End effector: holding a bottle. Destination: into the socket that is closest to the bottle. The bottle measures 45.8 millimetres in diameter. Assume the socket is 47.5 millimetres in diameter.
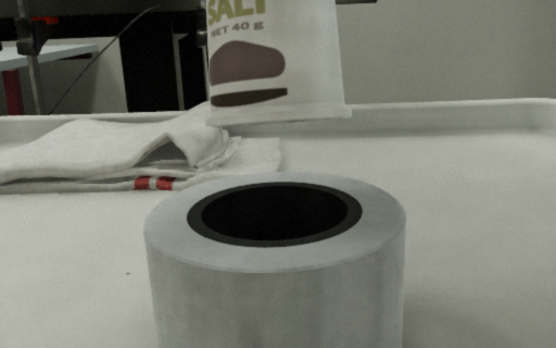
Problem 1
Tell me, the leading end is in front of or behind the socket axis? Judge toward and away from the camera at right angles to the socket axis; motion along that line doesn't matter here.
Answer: behind
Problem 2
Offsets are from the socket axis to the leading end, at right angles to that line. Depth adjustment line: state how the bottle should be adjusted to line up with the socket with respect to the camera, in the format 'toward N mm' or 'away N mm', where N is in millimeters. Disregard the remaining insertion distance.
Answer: toward 2.4 mm
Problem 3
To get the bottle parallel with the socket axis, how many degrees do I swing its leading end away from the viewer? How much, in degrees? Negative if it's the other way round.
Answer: 13
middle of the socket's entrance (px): [274, 209]
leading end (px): [278, 122]
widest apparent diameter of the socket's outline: 147 px
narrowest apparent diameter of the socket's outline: 54 px
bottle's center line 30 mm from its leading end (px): [271, 25]
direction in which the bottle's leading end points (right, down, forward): [0.07, 0.99, 0.08]
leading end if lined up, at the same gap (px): [270, 124]
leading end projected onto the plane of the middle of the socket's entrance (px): [281, 206]
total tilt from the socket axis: 13°
